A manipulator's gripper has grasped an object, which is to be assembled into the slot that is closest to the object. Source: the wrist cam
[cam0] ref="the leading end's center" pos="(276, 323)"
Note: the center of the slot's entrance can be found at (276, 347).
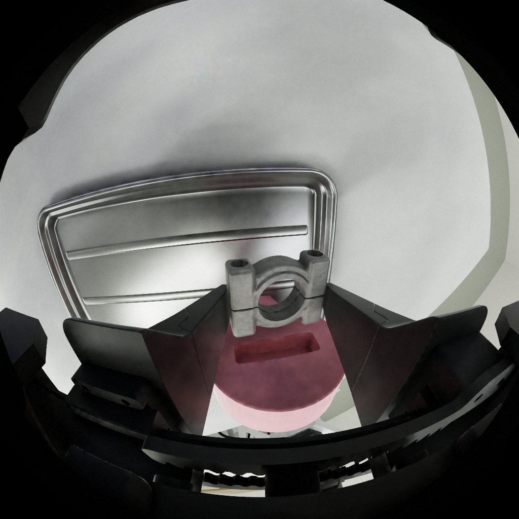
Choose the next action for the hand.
Turn the object 5.0° clockwise, as seen from its rear end. Then guide it straight in.
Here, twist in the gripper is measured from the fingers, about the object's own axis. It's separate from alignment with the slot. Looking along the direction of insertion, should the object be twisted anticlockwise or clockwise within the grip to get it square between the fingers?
clockwise
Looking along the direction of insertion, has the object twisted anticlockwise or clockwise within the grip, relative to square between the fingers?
anticlockwise
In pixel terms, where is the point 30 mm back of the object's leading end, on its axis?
(279, 275)
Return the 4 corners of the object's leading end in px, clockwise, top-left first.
(230, 323), (310, 308), (320, 322), (235, 340)
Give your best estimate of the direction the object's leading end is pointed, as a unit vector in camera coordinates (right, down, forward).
[0.00, 0.91, 0.41]
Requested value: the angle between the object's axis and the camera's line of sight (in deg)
48.8°
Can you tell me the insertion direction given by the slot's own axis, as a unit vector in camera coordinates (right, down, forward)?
[0.01, 0.91, 0.40]
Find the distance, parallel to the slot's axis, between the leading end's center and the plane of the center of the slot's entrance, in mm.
19.5 mm
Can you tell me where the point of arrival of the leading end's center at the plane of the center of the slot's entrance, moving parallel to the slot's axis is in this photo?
(275, 347)
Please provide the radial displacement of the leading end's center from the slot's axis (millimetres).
1.1 mm
